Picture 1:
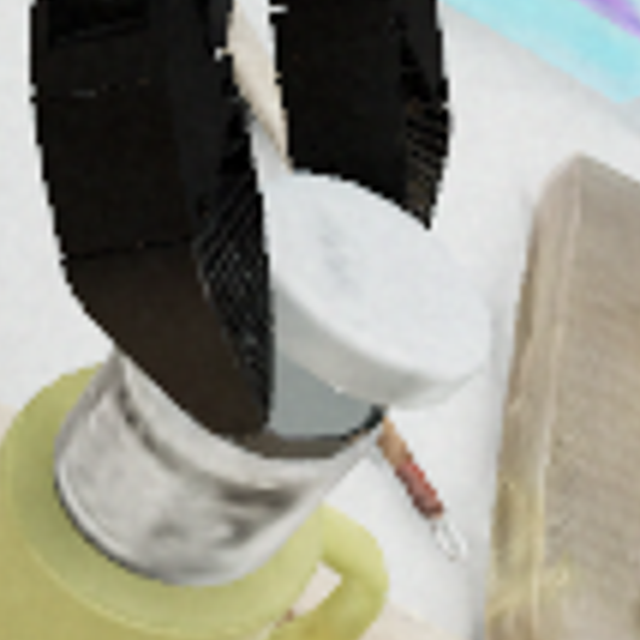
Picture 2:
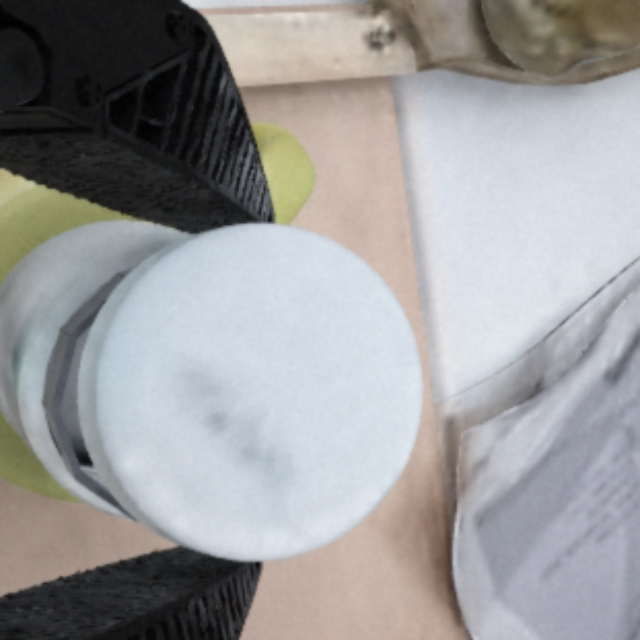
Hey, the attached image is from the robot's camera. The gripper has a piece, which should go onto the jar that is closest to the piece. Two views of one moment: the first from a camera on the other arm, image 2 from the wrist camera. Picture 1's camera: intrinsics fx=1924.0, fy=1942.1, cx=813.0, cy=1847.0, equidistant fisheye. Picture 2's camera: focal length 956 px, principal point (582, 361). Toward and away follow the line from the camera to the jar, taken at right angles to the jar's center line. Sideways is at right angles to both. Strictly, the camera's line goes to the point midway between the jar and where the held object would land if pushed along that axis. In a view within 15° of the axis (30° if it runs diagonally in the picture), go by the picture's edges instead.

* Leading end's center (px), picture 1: (344, 304)
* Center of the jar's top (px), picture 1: (285, 342)
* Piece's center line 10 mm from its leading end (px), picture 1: (375, 272)
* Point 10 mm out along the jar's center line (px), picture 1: (309, 314)
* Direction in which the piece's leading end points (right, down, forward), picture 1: [-0.72, 0.18, 0.67]
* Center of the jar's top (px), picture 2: (206, 395)
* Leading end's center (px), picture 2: (255, 390)
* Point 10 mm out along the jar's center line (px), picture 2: (224, 407)
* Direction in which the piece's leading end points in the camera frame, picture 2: [-0.67, 0.01, 0.74]
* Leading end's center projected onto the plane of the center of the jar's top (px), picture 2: (227, 374)
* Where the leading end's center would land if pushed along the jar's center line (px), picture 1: (308, 344)
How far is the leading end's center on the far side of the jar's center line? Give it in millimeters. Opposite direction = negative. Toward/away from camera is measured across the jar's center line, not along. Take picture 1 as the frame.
3.6
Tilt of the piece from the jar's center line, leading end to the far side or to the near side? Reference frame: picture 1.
Near side
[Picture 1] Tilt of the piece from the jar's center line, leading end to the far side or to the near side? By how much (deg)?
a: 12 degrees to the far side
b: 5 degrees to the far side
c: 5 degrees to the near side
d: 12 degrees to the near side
d
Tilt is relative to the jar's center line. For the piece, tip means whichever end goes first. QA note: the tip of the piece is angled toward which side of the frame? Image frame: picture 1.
Left
